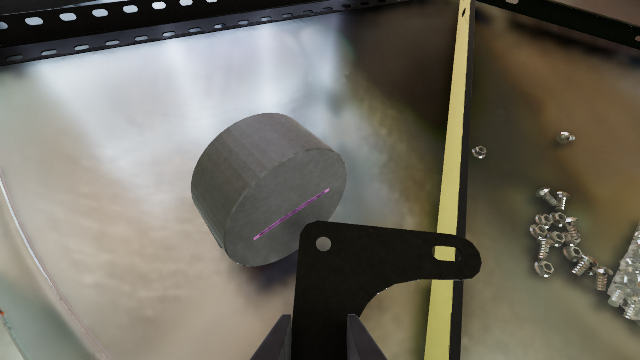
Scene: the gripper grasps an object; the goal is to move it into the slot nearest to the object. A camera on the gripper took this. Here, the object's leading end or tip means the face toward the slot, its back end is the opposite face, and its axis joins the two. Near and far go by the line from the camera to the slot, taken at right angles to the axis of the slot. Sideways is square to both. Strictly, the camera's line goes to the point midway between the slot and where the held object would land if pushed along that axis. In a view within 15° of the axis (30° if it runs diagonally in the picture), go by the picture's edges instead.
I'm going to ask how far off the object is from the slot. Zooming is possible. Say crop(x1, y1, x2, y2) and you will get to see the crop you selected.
crop(210, 90, 450, 330)
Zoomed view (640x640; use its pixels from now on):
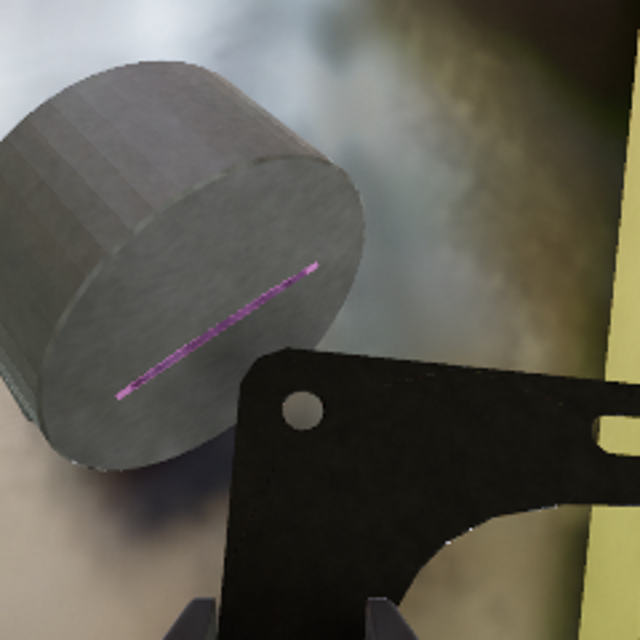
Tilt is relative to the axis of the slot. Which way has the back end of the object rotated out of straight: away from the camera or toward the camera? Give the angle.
Away from the camera, 9°
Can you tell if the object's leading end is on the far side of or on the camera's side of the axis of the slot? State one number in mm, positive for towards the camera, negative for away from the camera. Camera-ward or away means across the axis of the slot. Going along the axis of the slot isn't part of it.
0.5
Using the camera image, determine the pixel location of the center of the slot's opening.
(223,325)
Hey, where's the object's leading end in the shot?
(256,358)
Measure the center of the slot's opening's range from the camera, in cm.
13.3 cm
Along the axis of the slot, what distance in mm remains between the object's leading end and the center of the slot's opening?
9.3 mm
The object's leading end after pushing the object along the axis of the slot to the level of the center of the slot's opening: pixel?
(223,323)
